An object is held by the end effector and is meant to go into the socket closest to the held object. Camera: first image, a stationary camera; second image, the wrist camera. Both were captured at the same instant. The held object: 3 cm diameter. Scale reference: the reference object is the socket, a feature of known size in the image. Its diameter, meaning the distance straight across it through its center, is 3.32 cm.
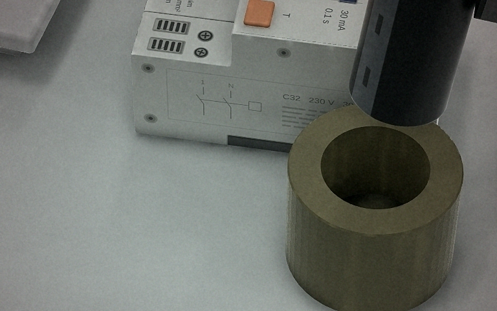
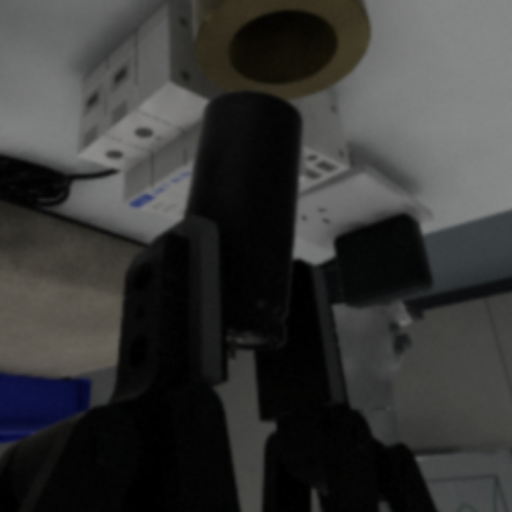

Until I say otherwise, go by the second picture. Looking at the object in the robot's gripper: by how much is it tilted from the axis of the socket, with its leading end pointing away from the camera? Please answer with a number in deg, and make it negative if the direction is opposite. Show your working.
If it were straight, the object would be seen about 57° from end-on
It's seen about 58° from end-on
Its back end leans 58 - 57 = 1° farther from the camera, so its leading end points closer to the camera
So: -1
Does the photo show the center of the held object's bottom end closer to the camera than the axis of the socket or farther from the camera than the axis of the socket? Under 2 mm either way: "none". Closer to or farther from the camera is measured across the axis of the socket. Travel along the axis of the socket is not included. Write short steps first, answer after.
The second picture: leading end at (253, 118), socket at (283, 50)
The first picture: leading end at (397, 96), socket at (375, 166)
Let g be the gap along the axis, d the offset away from the second picture's camera, and s the offset to the right in the second picture
s ≈ -11.2 mm
In the second picture it looks 17.8 mm out along the axis: 0.77 g + 0.64 d + 0.03 s = 17.8
In the first picture it looks 4.8 mm across the axis (right is positive): -0.72 d - 0.69 s = 4.8
Solving: g = 20.2 mm, d = 4.1 mm
So: Farther
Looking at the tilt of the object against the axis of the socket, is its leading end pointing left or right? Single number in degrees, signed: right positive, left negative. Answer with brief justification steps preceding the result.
Leading end at (253, 118)
50 mm back along its center line: (231, 284)
If it were straight, that would be at (270, 283)
The difference has a component of 38.9 px left
At about 3.93 px/mm, that's 38.9 / 3.93 = 9.9 mm
Its back end leans asin(9.9 / 50) = 11° that way, so its leading end points right
So: +11
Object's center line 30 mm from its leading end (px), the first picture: (417, 16)
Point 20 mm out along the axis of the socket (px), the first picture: (379, 122)
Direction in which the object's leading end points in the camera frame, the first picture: [-0.15, 0.75, 0.65]
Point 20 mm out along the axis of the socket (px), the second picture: (290, 104)
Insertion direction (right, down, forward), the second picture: [-0.10, -0.89, 0.44]
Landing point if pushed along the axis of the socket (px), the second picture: (248, 63)
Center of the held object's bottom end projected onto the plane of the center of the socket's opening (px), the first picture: (393, 141)
